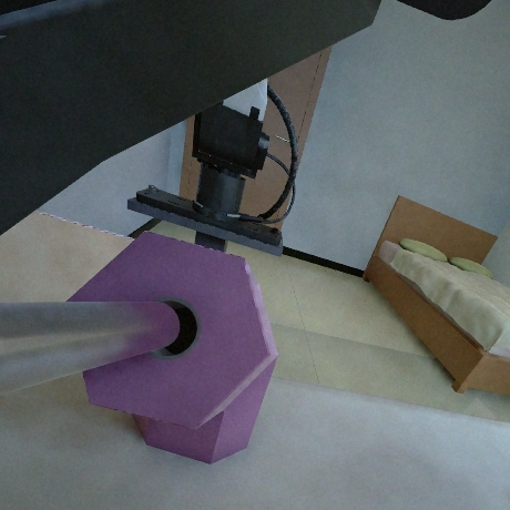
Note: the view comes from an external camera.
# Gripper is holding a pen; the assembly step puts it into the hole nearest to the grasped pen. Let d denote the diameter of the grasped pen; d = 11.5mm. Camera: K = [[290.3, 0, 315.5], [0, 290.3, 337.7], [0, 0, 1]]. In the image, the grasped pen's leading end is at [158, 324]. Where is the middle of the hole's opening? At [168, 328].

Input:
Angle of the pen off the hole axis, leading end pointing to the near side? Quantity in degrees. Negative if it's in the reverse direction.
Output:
2
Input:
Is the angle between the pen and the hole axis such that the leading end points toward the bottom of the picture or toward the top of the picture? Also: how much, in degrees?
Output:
Up, 12°
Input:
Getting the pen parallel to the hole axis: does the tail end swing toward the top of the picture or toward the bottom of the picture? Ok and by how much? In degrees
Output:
Up, 12°
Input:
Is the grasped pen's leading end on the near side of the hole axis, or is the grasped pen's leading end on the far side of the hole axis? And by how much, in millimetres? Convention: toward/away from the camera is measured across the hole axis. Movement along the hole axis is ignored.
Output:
0 mm
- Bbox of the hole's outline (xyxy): [140, 300, 196, 355]
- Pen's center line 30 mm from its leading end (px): [44, 341]
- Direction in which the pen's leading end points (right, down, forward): [0.02, -0.13, 0.99]
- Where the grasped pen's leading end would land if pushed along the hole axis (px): [167, 326]
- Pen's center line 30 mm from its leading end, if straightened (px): [60, 301]
